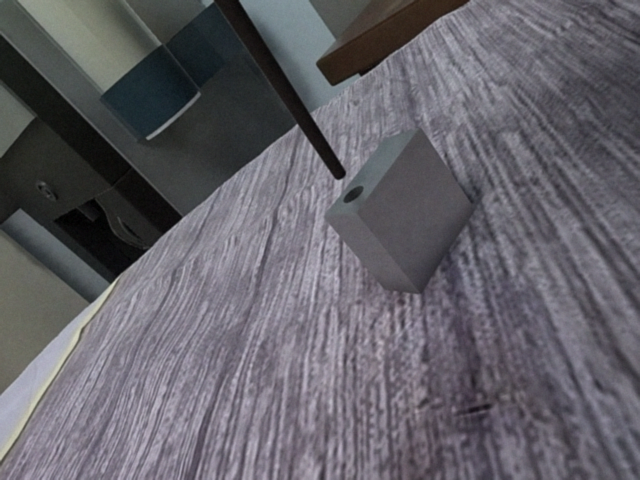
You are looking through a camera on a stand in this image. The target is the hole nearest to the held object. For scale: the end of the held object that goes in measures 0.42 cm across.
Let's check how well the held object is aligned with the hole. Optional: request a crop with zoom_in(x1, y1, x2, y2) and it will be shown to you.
zoom_in(260, 80, 410, 230)
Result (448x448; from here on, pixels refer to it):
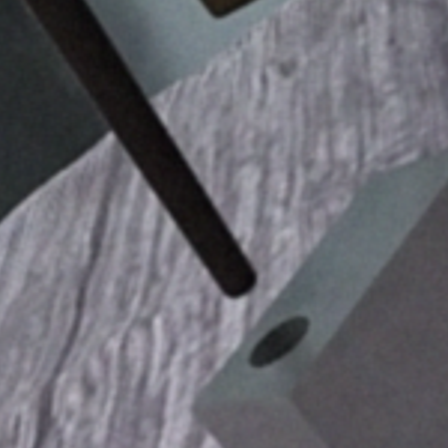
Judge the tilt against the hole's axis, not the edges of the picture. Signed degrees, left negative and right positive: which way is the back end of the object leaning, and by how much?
+5°
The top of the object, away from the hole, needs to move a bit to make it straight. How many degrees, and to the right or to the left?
5° to the left
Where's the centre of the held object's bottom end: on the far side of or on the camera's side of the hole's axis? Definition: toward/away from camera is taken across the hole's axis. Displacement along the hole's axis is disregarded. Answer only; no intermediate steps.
Far side
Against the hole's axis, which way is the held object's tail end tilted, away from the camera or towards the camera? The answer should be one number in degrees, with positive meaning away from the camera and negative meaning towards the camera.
+1
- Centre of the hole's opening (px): x=278, y=341
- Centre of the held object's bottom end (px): x=244, y=290
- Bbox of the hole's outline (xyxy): [248, 316, 309, 367]
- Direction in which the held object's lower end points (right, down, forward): [0.54, 0.75, 0.39]
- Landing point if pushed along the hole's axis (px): x=274, y=328
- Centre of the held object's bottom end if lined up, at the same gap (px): x=248, y=302
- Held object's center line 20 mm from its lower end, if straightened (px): x=115, y=125
